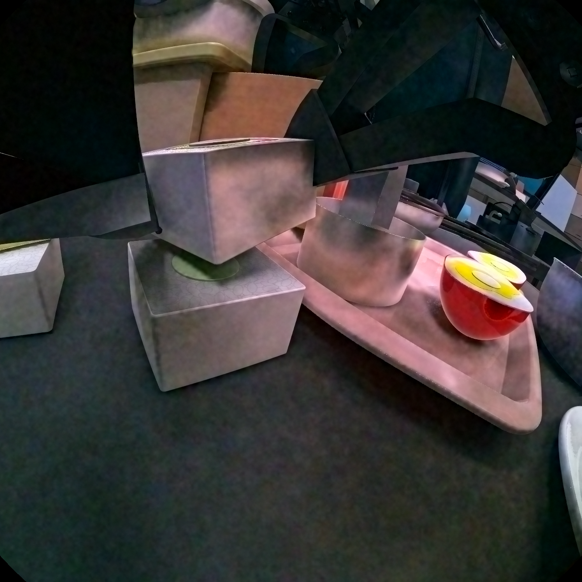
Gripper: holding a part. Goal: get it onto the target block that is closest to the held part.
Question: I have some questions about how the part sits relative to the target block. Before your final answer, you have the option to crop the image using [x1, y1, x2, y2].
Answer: [100, 90, 430, 420]
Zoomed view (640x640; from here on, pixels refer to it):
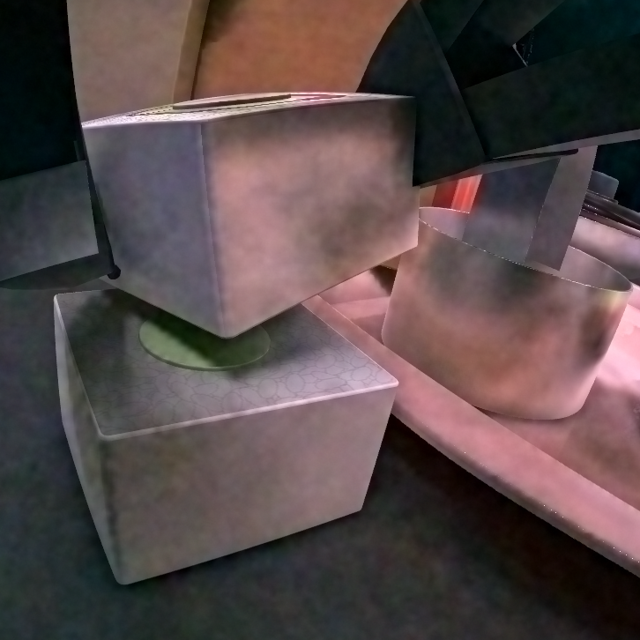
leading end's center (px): [244, 258]
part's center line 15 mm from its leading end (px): [235, 159]
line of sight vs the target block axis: 65 degrees
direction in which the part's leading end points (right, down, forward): [-0.01, 0.82, 0.58]
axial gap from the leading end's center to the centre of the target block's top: 6.5 mm
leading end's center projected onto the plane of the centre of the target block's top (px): [238, 298]
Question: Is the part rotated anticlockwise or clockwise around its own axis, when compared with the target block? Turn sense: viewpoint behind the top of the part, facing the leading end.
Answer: anticlockwise
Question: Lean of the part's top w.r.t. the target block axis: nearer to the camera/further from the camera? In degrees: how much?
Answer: 3 degrees nearer
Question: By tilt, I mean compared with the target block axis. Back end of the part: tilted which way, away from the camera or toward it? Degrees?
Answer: Toward the camera, 3°
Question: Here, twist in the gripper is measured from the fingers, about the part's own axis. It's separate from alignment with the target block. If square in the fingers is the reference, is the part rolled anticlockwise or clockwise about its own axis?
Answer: anticlockwise
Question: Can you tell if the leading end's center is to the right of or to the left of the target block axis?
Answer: right
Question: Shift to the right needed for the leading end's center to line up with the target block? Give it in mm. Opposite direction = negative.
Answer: -3.6
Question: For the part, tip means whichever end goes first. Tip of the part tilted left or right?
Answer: Right
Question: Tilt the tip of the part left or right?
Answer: Left
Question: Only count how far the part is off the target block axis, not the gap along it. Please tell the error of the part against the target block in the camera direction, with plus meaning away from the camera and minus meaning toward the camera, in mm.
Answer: +12.0 mm
